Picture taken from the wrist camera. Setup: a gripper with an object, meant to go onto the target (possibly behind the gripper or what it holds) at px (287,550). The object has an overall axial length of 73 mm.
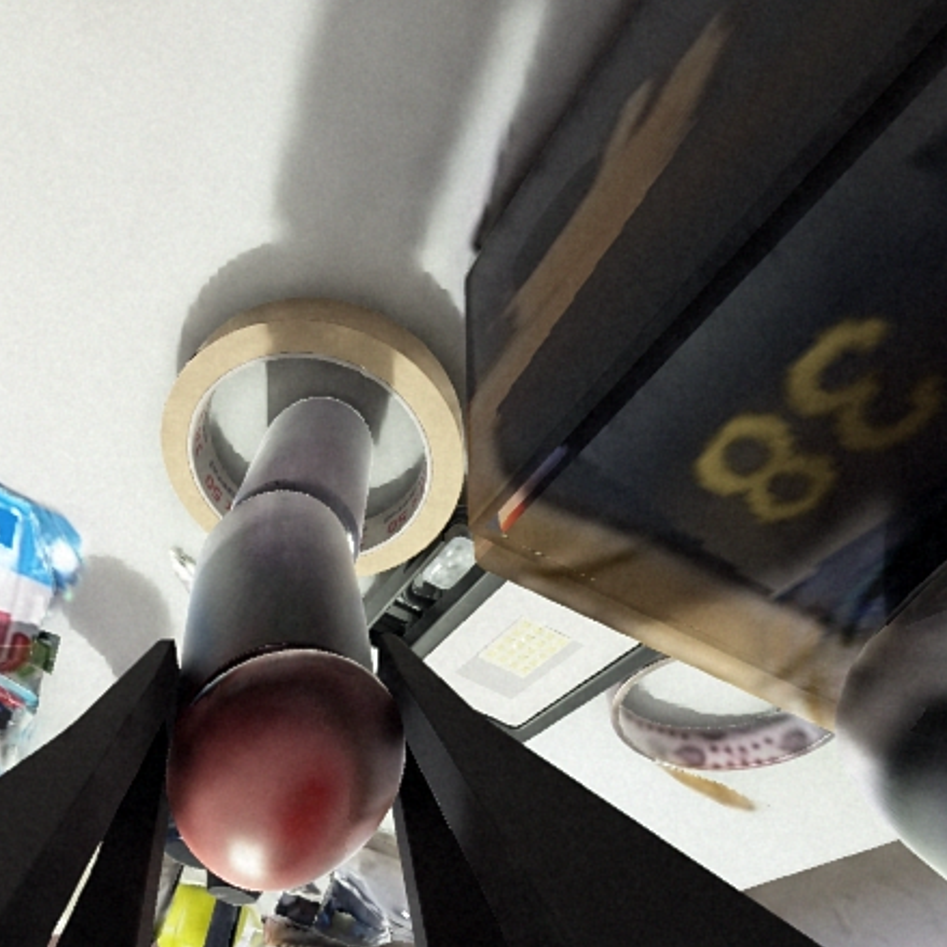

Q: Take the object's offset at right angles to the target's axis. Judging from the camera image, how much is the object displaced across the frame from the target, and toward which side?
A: 1.7 mm toward the left
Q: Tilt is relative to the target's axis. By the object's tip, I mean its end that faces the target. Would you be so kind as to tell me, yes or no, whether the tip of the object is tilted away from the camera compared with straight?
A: Yes
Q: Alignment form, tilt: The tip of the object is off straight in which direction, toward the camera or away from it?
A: The tip is off straight by 19° away from the camera.
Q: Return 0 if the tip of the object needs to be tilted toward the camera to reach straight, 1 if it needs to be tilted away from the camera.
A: 0
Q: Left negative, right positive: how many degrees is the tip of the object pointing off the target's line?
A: -9°
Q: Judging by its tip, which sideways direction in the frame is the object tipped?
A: Left
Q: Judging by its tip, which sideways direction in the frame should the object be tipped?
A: Right
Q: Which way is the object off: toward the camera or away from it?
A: Toward the camera, 5.1 mm.
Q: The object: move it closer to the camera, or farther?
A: Farther
